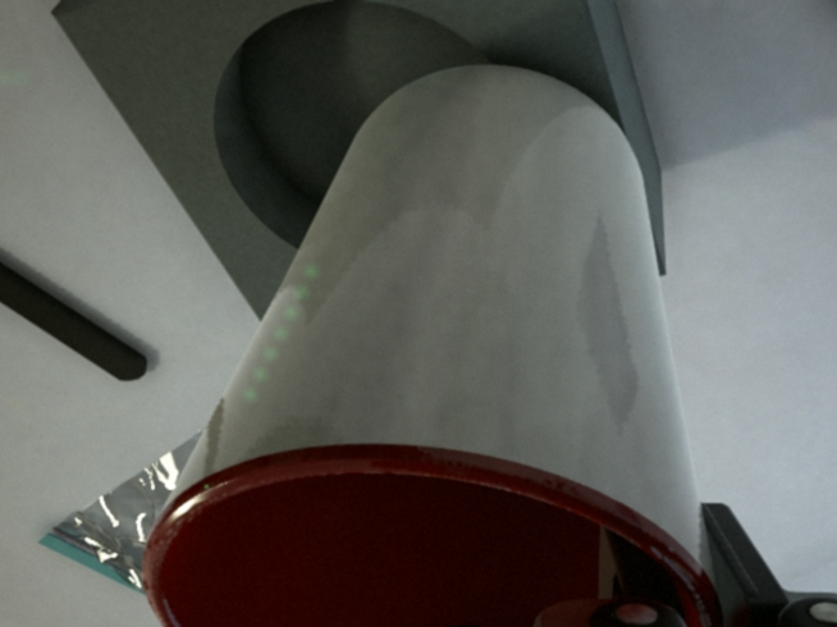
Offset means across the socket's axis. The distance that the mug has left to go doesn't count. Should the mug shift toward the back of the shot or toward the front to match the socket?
Toward the front
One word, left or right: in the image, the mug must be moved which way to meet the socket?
left
